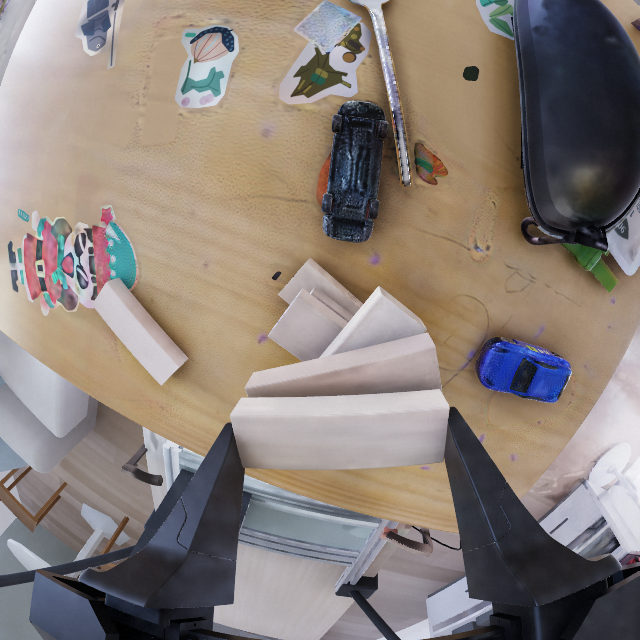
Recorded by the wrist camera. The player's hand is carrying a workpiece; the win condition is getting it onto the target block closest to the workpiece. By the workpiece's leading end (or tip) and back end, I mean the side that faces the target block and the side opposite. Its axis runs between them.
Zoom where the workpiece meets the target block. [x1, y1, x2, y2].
[240, 200, 550, 510]
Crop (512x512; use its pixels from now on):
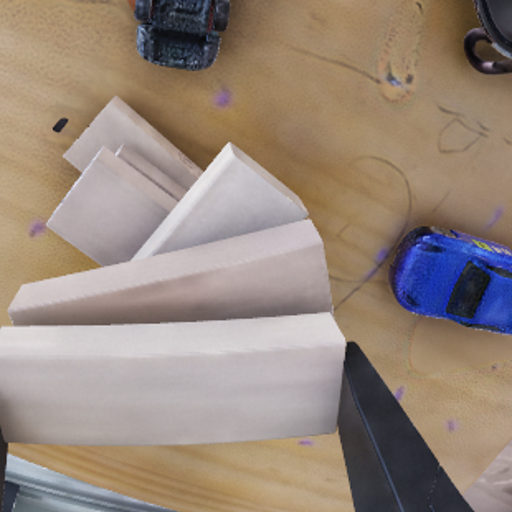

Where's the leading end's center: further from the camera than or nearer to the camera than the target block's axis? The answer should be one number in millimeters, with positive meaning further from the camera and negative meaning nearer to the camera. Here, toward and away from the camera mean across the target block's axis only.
8.9

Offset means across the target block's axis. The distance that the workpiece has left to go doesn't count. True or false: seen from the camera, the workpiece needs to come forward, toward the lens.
True

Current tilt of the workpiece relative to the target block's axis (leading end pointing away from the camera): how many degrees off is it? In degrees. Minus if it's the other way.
4

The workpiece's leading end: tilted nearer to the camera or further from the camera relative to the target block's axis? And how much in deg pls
4° further

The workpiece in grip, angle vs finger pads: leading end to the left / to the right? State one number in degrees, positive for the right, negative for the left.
0

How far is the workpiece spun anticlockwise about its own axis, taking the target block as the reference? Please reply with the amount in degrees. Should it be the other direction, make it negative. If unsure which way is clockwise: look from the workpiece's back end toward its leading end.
-11

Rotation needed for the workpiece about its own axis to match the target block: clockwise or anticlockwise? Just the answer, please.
anticlockwise

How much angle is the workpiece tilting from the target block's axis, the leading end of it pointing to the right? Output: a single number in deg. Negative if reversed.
-1

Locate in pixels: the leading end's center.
(166, 368)

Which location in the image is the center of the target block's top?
(171, 324)

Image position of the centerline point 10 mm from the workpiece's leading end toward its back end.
(165, 392)

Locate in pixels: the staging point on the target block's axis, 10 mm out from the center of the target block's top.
(169, 348)

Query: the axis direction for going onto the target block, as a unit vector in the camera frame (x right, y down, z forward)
[0.10, -0.31, 0.94]

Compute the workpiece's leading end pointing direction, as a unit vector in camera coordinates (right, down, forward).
[0.08, -0.24, 0.97]

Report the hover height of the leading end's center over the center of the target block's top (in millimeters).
5.1

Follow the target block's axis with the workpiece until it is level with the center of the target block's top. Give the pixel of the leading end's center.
(167, 355)

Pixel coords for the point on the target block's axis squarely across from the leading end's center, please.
(170, 336)

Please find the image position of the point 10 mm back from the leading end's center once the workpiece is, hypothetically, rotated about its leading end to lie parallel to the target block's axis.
(164, 394)
